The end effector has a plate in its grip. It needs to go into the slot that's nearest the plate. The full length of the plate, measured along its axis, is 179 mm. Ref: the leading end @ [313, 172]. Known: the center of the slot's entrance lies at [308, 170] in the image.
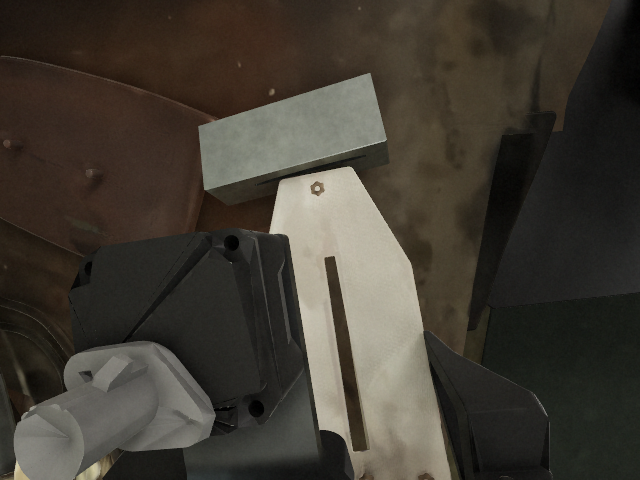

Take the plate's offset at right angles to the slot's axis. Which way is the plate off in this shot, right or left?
It's off to the right.
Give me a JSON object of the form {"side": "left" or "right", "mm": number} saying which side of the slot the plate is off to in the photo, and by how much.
{"side": "right", "mm": 2.2}
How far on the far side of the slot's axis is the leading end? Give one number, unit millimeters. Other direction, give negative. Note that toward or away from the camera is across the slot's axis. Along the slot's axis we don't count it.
-0.2
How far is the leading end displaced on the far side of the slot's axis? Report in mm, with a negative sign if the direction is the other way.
-0.2
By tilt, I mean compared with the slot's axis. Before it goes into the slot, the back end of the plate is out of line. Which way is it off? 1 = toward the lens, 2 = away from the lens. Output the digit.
2
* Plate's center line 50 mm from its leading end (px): [329, 266]
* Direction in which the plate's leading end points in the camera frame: [-0.16, -0.98, 0.15]
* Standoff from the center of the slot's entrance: 1.8 mm
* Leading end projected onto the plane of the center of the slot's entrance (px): [312, 169]
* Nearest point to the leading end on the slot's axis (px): [309, 173]
